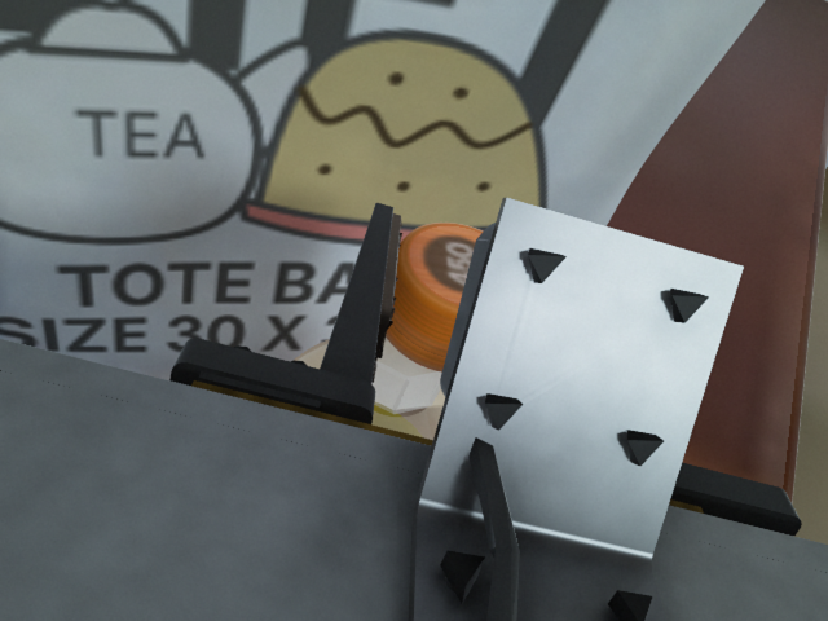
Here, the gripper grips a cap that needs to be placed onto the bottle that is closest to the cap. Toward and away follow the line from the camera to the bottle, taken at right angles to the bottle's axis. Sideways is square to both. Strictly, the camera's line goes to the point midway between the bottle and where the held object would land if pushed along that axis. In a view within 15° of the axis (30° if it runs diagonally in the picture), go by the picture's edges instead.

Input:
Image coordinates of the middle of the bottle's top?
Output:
(410, 335)
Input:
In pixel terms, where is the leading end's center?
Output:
(441, 321)
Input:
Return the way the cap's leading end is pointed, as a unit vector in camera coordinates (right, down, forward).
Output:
[-0.27, 0.67, 0.69]
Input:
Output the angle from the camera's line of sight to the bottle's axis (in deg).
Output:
38°
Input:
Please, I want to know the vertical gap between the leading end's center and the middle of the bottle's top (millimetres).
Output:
6.2 mm
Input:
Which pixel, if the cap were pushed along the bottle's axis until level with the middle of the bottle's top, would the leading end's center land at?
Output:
(434, 336)
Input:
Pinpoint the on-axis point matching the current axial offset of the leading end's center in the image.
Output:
(416, 320)
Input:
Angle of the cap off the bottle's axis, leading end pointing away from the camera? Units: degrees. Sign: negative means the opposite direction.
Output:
-6
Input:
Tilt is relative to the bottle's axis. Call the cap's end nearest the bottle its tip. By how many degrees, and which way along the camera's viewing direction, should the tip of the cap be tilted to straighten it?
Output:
6° away from the camera
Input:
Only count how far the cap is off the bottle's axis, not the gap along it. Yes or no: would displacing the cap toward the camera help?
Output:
Yes
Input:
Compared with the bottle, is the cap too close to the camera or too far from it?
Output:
Too far
